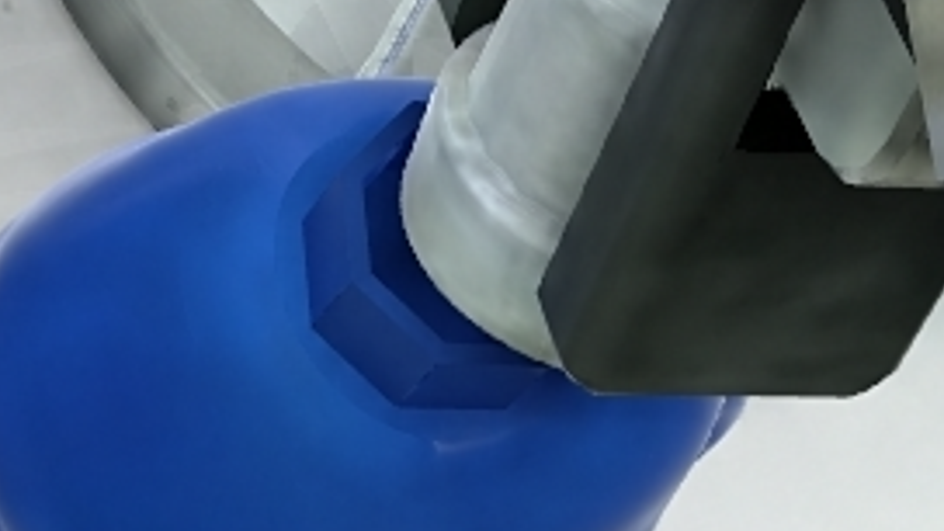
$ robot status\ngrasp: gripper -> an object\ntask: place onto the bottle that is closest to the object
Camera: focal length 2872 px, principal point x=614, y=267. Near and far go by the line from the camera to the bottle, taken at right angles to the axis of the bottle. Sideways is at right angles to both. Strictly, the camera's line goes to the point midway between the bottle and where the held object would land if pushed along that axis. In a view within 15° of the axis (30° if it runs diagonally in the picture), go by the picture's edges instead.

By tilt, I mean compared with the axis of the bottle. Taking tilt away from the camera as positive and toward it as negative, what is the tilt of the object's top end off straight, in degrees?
+16°
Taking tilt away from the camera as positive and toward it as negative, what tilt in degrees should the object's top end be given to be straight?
-16°
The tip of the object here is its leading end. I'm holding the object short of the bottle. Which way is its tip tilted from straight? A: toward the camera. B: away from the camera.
A
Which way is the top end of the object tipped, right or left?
It's tipped left.
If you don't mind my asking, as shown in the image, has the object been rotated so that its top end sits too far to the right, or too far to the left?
Its top end sits 15° too far to the left.
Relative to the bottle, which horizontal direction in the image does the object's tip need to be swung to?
Left
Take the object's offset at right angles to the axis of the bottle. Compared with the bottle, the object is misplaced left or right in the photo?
Right
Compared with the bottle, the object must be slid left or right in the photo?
Left
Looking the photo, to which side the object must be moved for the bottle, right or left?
Left
